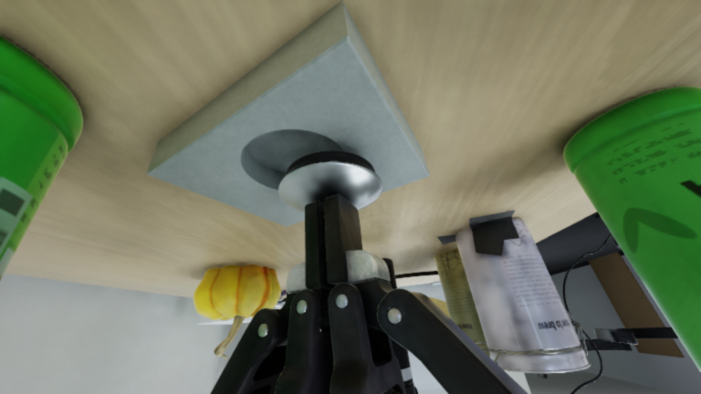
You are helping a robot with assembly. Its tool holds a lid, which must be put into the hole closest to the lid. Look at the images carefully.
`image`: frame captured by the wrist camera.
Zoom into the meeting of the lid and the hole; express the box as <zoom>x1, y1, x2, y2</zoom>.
<zoom>180, 20, 470, 310</zoom>
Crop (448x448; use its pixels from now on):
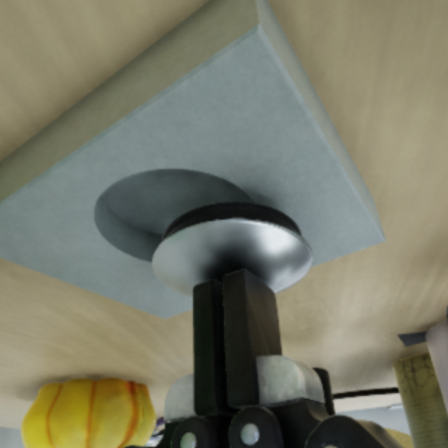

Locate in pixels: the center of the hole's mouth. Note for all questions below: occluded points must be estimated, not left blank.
[180, 226]

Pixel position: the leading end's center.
[233, 246]

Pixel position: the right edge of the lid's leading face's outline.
[300, 245]

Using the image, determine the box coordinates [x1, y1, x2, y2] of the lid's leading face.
[161, 201, 301, 278]

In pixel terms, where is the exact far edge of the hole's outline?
[185, 265]

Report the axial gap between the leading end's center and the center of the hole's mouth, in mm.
10

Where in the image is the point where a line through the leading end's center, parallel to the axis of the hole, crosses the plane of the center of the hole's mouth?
[231, 222]

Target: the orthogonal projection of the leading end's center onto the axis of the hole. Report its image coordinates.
[180, 249]

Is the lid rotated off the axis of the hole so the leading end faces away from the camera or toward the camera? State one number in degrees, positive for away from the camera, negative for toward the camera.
1

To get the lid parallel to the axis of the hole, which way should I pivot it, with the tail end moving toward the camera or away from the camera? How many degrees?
1° away

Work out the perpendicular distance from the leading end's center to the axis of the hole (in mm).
17

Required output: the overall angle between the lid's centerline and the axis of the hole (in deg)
1
